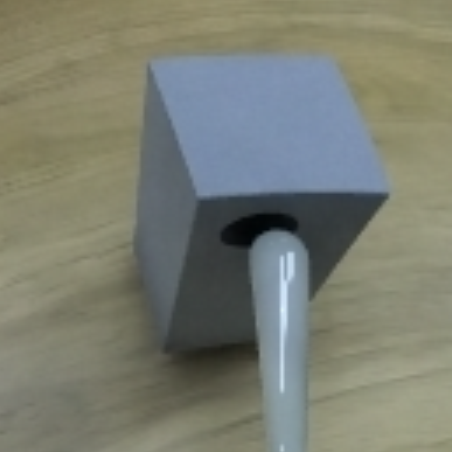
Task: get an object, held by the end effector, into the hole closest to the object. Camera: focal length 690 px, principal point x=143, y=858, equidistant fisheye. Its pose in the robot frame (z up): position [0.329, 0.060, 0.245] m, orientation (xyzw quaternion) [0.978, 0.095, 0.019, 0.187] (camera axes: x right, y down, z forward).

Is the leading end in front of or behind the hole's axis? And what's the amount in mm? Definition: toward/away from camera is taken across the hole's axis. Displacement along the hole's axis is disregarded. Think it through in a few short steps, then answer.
Leading end at x=277, y=232, hole at x=259, y=230
Gap along the axis ≈ 2.5 mm
Pushed straight in, it lands at x=274, y=223
Its miss has a component of 3.5 px toward the viewer
Scale that way ≈ 1.8 px/mm
Offset = 3.5 / 1.8 = 1.9 mm
Final answer: 1.9 mm in front
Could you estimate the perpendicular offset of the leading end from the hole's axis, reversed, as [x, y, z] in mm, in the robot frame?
[-3.0, -1.3, -3.1]
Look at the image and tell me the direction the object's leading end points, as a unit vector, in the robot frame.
[-0.21, 0.98, 0.03]
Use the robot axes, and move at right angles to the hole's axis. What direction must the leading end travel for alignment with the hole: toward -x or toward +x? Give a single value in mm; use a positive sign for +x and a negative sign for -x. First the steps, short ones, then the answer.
Move to the right ≈ -4.0 mm, along [0.87, 0.38, 0.30]
Move away from the viewer ≈ 2.0 mm, along [0.27, 0.12, -0.95]
x: -4.0 × 0.87 + 2.0 × 0.27 = -2.9 mm
Final answer: -2.9
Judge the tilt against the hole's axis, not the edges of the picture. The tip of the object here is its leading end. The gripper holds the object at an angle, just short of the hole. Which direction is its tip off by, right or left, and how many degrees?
Right, 11 degrees
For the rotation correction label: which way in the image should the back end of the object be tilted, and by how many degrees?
Right, 11°
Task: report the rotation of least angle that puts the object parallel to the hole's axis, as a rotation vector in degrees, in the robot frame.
[-2, -1, 11]
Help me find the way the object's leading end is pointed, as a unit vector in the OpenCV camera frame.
[-0.02, -0.92, -0.40]
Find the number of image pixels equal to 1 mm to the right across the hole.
4.2
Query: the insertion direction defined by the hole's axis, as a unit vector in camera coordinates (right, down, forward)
[-0.22, -0.91, -0.36]
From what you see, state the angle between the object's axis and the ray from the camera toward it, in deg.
62
